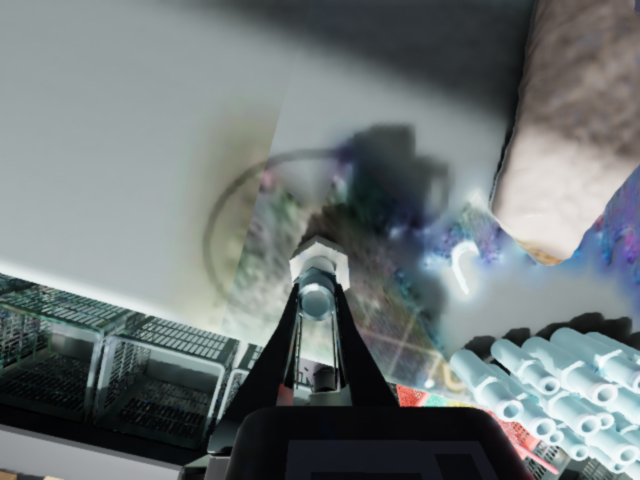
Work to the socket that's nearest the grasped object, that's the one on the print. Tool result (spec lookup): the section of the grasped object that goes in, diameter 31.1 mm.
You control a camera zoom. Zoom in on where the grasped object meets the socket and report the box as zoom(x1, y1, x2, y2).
zoom(260, 230, 360, 330)
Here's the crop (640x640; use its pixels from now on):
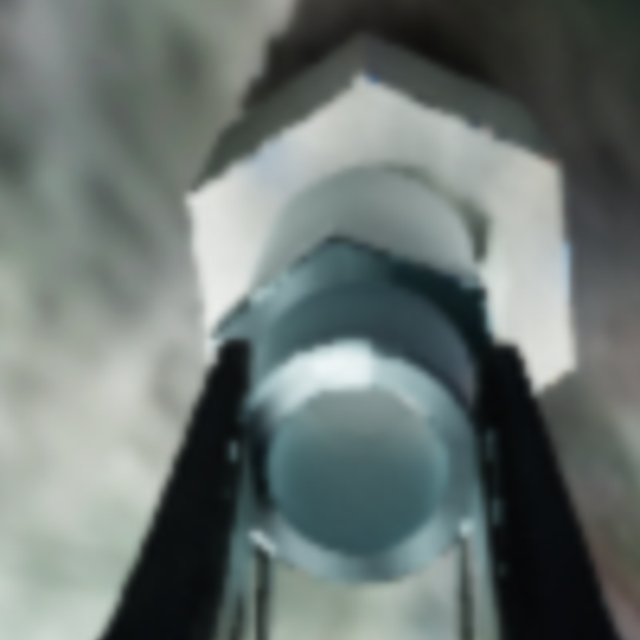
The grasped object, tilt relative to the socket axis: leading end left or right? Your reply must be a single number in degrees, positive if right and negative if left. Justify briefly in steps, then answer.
Leading end at [366, 274]
50 mm back along its center line: [360, 422]
If it were straight, that would be at [369, 427]
The difference has a component of 9.2 px left
At about 9.51 px/mm, that's 9.2 / 9.51 = 1.0 mm
Its tail end leans asin(1.0 / 50) = 1° that way, so its leading end points right
Final answer: 1
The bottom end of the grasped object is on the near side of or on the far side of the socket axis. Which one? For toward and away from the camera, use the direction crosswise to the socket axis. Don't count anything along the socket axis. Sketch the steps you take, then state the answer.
Leading end at [366, 274], socket at [384, 283]
Gap along the axis ≈ 0.6 mm
Pushed straight in, it lands at [366, 272]
Its miss has a component of 11.8 px to the near side
Scale that way ≈ 6.67 px/mm
Offset = 11.8 / 6.67 = 1.8 mm
Final answer: Near side
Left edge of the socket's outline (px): [259, 289]
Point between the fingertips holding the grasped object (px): [360, 380]
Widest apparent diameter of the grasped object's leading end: 217 px
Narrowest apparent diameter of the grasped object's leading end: 208 px
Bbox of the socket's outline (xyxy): [259, 162, 508, 401]
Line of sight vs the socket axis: 19°
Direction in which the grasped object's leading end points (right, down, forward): [0.00, -0.15, 0.99]
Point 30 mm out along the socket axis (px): [389, 365]
